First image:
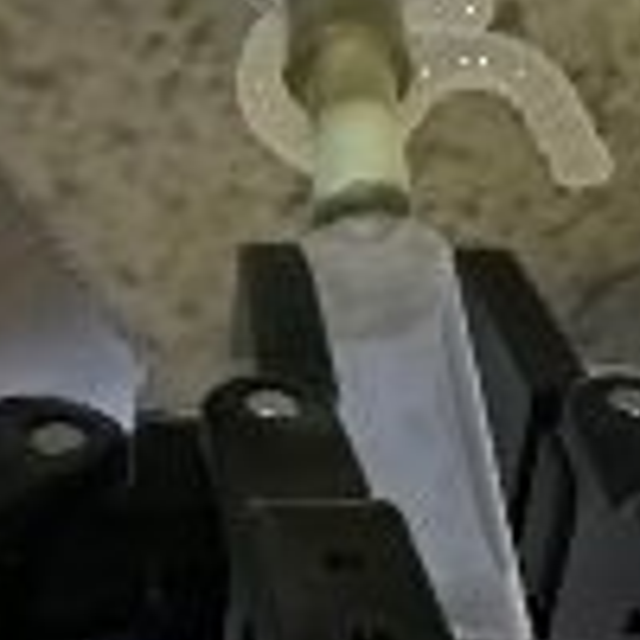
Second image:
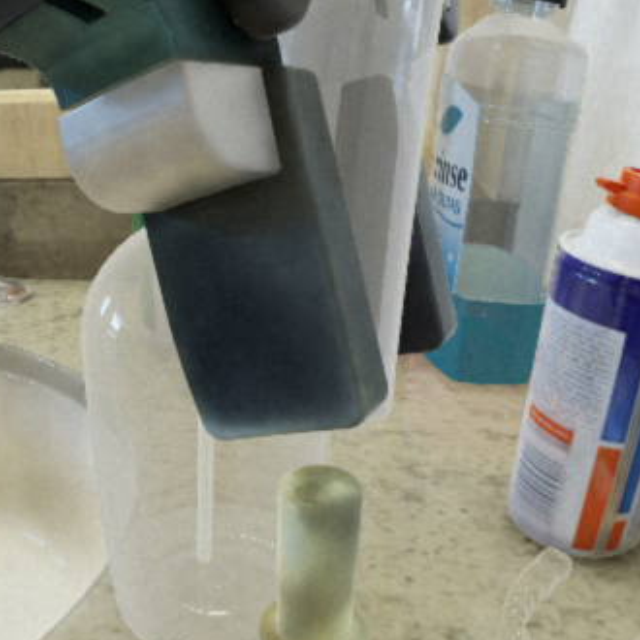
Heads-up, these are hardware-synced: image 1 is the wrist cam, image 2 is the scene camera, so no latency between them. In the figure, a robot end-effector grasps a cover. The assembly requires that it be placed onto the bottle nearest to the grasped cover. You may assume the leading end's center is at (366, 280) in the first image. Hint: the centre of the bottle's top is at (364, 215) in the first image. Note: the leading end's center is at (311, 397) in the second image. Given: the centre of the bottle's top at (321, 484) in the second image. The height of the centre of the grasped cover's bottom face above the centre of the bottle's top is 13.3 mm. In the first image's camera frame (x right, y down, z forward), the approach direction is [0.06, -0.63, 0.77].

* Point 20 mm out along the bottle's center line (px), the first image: (374, 332)
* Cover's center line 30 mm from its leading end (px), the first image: (399, 480)
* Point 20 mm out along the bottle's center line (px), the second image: (329, 351)
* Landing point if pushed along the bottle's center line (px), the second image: (307, 483)
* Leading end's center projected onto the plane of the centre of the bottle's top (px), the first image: (359, 204)
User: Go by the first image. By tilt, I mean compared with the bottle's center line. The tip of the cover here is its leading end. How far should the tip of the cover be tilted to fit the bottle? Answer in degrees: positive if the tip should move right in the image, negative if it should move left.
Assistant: +4°
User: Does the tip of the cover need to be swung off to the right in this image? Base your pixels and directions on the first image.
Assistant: Yes.
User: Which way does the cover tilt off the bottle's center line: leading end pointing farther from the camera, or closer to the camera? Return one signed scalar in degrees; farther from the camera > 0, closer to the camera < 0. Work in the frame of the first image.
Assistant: 1
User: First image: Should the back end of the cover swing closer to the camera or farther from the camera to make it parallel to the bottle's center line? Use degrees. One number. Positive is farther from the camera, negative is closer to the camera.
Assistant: 1
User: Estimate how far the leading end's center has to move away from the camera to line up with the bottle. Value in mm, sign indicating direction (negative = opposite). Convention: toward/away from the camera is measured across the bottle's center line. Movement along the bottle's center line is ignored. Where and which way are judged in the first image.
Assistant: 2
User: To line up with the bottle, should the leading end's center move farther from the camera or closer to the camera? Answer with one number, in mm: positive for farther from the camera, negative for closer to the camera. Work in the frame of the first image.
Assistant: 2
